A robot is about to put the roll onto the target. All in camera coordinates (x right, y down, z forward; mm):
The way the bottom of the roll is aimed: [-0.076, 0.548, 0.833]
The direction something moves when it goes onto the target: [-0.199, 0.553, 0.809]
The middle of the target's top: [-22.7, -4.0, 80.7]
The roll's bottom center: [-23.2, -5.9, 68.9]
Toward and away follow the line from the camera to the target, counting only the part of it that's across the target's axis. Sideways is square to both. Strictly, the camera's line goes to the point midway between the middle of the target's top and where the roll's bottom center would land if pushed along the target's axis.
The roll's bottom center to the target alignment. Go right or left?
Right

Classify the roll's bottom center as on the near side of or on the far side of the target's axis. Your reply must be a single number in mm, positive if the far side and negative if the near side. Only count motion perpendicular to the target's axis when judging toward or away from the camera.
-4.4

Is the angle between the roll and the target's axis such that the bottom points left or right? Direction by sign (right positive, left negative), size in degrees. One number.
7
